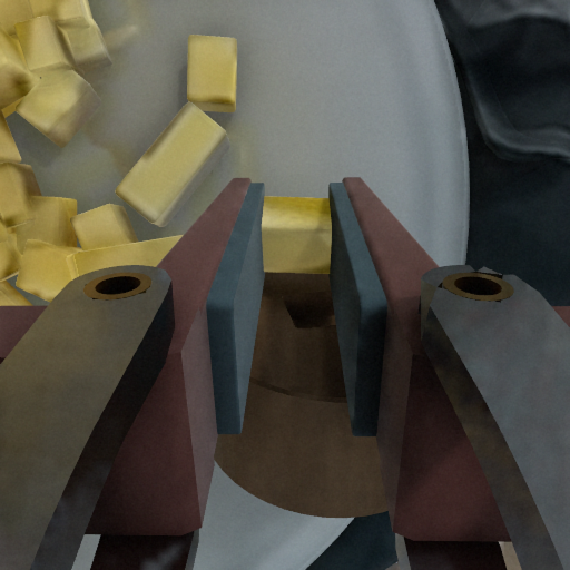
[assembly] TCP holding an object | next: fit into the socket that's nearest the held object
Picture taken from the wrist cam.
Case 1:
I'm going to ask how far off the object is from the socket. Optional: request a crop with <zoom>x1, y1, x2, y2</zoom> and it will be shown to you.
<zoom>170, 120, 480, 430</zoom>
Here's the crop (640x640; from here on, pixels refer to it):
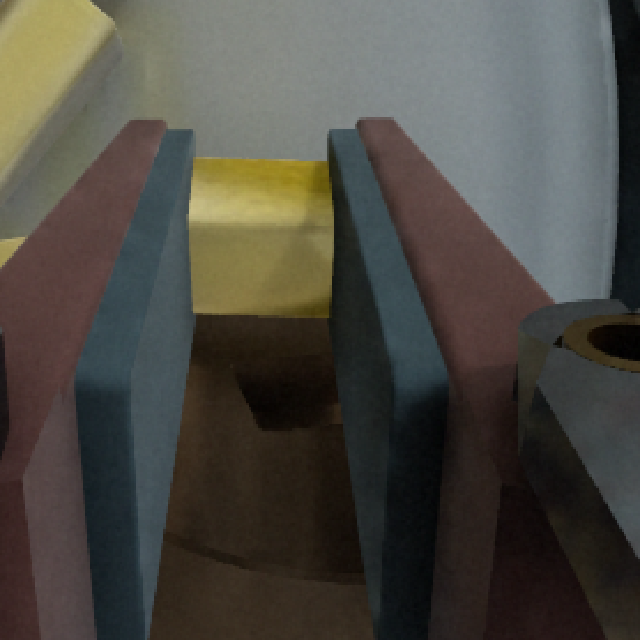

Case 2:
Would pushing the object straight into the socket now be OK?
No. Swing the object's back end 12 degrees further from the camera, pivoting on its leading end. Twist it 15 degrees anticlockwise, as seen from its back end. Shift the object 10.0 mm to the right and 4.7 mm nearer to the camera. Then guide it straight in.

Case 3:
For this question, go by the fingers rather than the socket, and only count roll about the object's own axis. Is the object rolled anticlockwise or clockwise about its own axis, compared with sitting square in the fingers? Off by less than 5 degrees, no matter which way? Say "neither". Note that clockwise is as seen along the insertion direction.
neither

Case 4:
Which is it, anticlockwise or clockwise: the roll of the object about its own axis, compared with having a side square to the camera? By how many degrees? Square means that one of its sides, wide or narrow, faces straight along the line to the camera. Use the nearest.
anticlockwise, 1 degree
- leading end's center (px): (251,281)
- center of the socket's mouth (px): (337,385)
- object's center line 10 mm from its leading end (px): (254,203)
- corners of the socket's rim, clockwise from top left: (227,363), (402,344), (455,409), (261,432)
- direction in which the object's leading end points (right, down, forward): [-0.03, 0.77, 0.64]
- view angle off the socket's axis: 60 degrees
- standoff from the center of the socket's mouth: 9.8 mm
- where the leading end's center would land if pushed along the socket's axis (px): (248,359)
